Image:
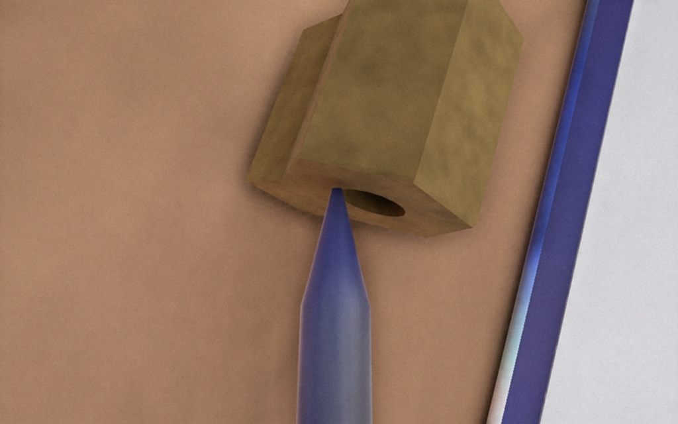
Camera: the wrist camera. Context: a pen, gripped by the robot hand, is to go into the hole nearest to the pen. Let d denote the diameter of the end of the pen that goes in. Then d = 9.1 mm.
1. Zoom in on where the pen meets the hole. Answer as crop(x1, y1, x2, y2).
crop(70, 34, 460, 424)
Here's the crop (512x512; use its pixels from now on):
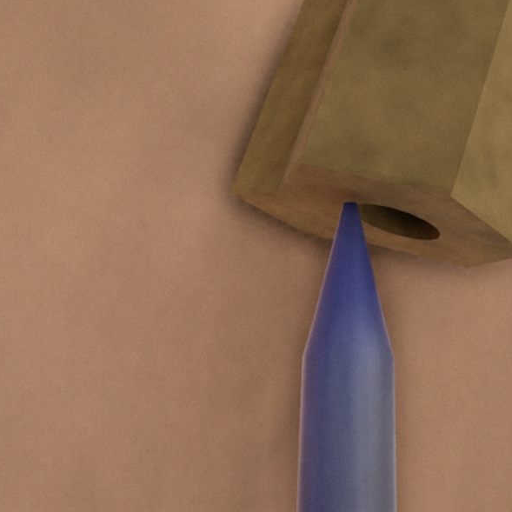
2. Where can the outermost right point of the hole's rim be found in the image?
[440, 237]
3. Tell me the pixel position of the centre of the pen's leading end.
[350, 203]
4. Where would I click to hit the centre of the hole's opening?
[395, 222]
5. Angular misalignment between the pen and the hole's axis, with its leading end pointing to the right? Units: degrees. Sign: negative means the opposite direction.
-17
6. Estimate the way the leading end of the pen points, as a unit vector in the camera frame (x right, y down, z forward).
[0.01, -0.98, 0.20]
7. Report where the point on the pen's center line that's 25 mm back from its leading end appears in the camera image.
[347, 454]
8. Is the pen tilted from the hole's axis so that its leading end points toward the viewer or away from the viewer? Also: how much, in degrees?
Toward, 1°
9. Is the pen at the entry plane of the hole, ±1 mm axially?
Yes
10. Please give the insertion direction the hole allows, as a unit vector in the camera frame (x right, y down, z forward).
[0.31, -0.92, 0.23]
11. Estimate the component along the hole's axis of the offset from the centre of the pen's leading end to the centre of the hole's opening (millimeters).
1 mm
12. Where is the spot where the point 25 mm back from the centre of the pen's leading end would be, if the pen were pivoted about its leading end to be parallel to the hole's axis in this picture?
[270, 442]
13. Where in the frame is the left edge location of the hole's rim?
[351, 208]
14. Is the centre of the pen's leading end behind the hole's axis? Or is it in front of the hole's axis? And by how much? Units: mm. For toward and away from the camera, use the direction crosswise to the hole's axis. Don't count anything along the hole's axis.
In front, 5 mm
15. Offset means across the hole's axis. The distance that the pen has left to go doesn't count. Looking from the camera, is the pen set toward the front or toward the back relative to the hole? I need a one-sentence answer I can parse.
It is set toward the front.
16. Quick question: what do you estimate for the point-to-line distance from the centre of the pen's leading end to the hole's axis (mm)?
7 mm
